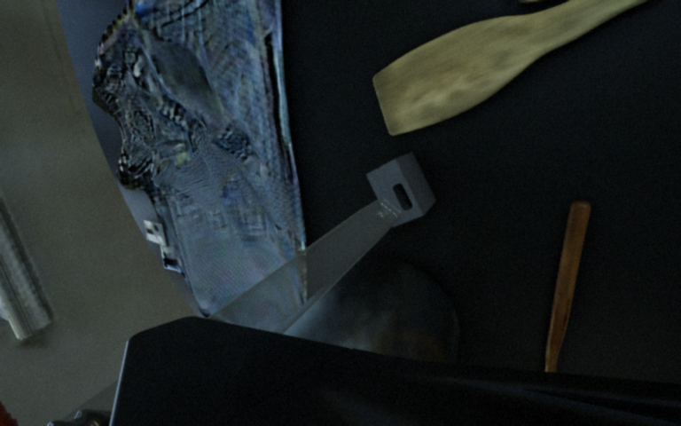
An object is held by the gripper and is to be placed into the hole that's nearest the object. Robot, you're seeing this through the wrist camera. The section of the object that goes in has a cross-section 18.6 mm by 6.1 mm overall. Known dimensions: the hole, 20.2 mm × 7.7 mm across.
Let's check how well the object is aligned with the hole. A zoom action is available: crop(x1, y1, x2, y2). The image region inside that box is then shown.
crop(330, 160, 440, 270)
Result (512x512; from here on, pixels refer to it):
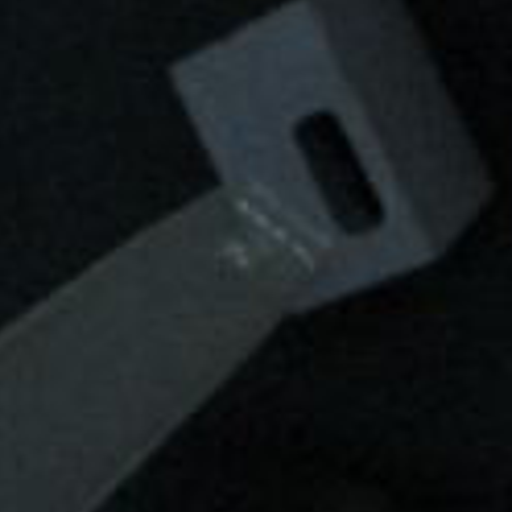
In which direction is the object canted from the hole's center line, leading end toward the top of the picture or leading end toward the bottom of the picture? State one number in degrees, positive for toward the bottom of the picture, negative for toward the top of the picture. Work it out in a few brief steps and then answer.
Leading end at (281, 221)
50 mm back along its center line: (159, 318)
If it were straight, that would be at (130, 341)
The difference has a component of 26.8 px toward the top of the picture
At about 8.53 px/mm, that's 26.8 / 8.53 = 3.1 mm
Its tail end leans asin(3.1 / 50) = 4° that way, so its leading end points toward the bottom of the picture
Answer: 4
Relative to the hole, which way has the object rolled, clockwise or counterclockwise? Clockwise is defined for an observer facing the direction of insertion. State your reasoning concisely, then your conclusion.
Across its leading end, its midline runs from (232, 182) to (331, 261)
Matched to the hole, that would run from (253, 165) to (308, 277)
So it's rolled about 27° counterclockwise
Answer: Counterclockwise
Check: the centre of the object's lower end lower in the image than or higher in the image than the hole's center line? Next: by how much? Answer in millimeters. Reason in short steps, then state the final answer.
Leading end at (281, 221), hole at (338, 174)
Gap along the axis ≈ 19.2 mm
Pushed straight in, it lands at (323, 188)
Its miss has a component of 16.4 px toward the bottom of the picture
Scale that way ≈ 6.39 px/mm
Offset = 16.4 / 6.39 = 2.6 mm
Answer: 2.6 mm lower
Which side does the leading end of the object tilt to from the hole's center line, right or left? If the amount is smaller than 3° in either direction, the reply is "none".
Left
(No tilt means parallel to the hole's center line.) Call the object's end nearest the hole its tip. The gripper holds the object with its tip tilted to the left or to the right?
The tip is tilted to the left.
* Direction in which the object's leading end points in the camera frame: [0.41, -0.23, 0.88]
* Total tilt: 5°
